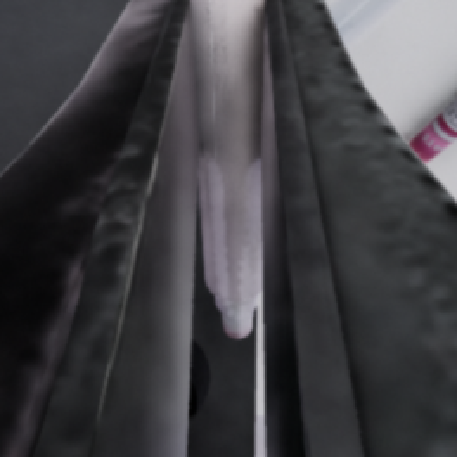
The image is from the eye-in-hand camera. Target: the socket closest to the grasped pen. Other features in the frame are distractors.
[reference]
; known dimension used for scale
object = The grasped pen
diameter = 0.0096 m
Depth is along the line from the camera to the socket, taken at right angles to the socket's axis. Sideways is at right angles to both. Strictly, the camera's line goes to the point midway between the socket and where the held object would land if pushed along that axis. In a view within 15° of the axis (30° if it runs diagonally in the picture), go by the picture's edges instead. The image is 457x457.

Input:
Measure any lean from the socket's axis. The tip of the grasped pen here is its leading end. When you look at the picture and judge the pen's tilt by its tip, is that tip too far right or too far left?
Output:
The tip is too far right.
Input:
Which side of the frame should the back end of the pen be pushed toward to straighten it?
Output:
Right
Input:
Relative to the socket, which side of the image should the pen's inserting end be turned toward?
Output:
Left
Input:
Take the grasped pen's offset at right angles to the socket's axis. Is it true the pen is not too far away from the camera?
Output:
No
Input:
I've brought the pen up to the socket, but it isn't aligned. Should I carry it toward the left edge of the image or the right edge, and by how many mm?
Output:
The left edge, 7.7 mm
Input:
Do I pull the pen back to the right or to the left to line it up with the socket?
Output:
left
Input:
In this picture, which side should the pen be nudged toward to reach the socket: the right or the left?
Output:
It should be nudged toward the left.
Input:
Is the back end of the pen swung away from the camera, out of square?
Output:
Yes
